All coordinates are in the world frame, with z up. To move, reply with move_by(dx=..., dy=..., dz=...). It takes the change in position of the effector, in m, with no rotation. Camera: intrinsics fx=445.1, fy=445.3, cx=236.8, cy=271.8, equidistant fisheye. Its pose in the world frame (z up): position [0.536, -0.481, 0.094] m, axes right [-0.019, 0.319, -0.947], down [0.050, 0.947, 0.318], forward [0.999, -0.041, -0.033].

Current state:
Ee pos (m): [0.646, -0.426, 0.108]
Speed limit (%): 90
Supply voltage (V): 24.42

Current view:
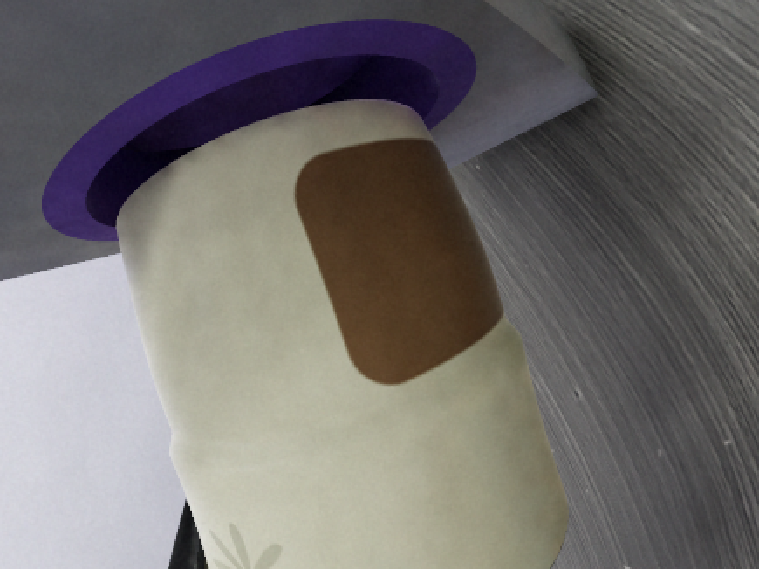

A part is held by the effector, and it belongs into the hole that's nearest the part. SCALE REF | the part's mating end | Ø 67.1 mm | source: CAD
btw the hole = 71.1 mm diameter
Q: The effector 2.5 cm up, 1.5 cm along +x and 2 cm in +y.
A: move_by(dx=0.015, dy=0.020, dz=0.025)
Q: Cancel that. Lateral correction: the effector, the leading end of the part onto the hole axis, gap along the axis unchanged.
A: move_by(dx=-0.004, dy=0.000, dz=0.000)
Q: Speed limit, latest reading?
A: 90%
